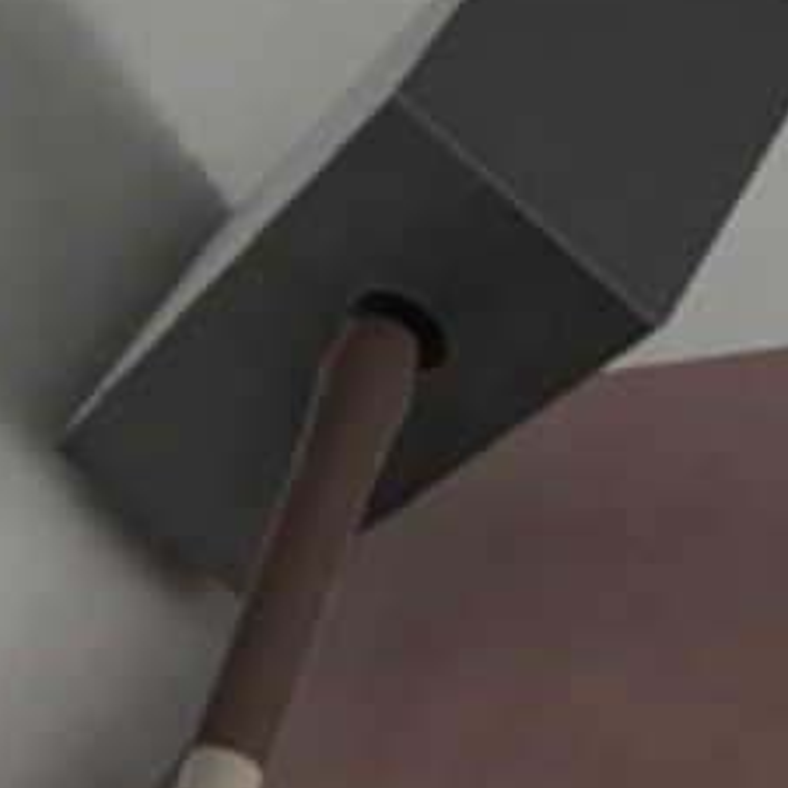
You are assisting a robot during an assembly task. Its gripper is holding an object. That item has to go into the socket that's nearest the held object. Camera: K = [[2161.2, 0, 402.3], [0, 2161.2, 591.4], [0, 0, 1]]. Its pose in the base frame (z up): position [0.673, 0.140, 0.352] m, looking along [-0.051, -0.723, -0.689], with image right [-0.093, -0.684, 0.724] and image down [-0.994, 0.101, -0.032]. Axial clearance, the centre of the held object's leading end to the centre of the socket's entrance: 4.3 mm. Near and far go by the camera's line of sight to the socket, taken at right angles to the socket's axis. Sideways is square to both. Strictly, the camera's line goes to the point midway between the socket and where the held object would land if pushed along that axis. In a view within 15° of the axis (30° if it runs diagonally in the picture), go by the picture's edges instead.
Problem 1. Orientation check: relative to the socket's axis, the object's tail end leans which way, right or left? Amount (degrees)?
11° right

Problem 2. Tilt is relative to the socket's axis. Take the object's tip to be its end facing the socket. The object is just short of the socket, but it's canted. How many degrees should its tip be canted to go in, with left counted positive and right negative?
-11°

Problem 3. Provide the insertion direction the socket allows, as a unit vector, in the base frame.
[0.66, -0.75, 0.00]

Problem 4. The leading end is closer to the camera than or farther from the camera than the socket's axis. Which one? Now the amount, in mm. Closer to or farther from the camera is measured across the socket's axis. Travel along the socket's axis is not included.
3 mm closer

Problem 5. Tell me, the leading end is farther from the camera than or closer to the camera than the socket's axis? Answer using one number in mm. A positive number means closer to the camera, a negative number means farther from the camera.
3

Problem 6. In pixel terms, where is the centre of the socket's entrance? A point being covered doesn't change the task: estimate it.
[400, 331]

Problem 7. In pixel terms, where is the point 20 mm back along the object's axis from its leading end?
[318, 514]

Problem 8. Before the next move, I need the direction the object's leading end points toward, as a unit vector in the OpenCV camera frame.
[0.27, -0.80, 0.53]

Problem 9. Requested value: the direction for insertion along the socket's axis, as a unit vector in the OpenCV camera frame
[0.45, -0.73, 0.51]

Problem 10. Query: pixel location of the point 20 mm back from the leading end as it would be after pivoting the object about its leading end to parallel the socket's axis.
[274, 497]

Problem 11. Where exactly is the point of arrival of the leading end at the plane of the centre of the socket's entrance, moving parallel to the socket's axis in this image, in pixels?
[403, 309]
